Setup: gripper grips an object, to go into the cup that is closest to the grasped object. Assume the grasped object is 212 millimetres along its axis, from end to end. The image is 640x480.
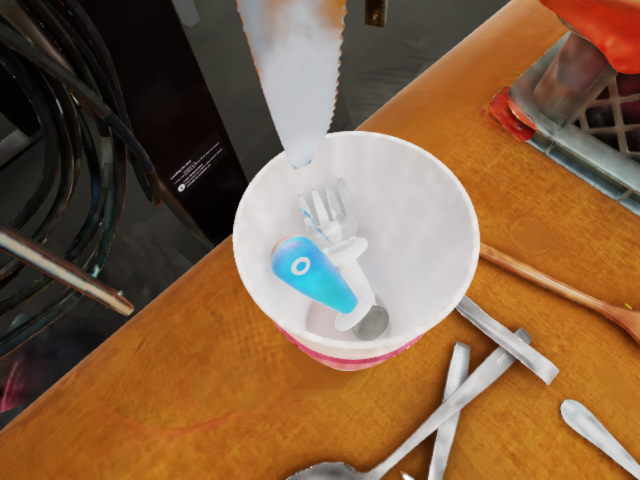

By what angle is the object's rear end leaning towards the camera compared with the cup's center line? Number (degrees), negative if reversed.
17
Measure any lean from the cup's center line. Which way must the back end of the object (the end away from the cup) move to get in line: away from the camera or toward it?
Away from the camera
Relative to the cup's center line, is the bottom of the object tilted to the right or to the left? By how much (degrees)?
Left, 2 deg
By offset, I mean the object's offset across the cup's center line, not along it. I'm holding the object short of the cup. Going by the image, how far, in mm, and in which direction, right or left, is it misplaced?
15 mm, left
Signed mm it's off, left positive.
15 mm
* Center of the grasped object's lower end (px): (300, 167)
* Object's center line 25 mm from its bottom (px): (292, 123)
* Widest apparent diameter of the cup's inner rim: 234 px
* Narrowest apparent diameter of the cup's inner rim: 206 px
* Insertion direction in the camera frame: [0.07, 0.44, 0.89]
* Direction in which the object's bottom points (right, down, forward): [0.01, 0.17, 0.99]
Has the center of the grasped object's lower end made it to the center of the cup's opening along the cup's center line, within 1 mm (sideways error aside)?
No
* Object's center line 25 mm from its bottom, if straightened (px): (286, 94)
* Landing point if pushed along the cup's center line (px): (311, 226)
